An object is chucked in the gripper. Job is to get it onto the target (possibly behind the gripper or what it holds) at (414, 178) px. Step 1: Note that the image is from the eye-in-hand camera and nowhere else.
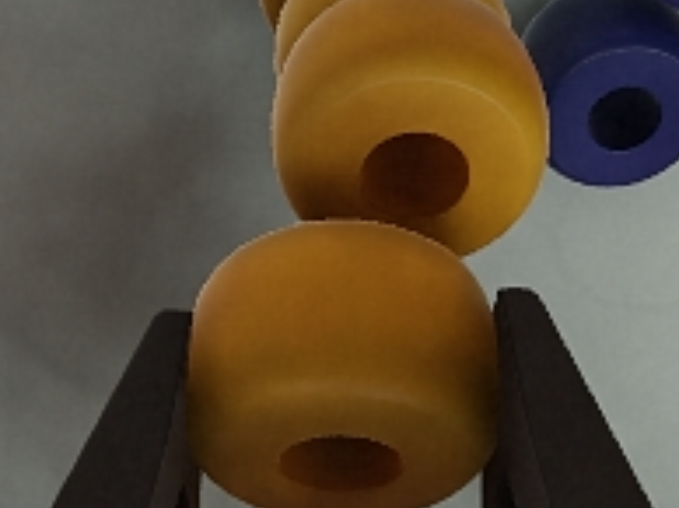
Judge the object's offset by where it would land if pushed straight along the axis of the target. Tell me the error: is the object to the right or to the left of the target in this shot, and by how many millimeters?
To the left, 7 millimeters

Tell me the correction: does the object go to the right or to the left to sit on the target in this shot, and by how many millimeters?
To the right, 7 millimeters

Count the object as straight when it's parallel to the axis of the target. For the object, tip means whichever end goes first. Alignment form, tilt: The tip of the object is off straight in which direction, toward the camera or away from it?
The tip is off straight by 10° toward the camera.

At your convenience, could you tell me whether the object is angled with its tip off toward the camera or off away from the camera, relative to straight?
Toward

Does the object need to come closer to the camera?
Yes.

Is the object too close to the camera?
No.
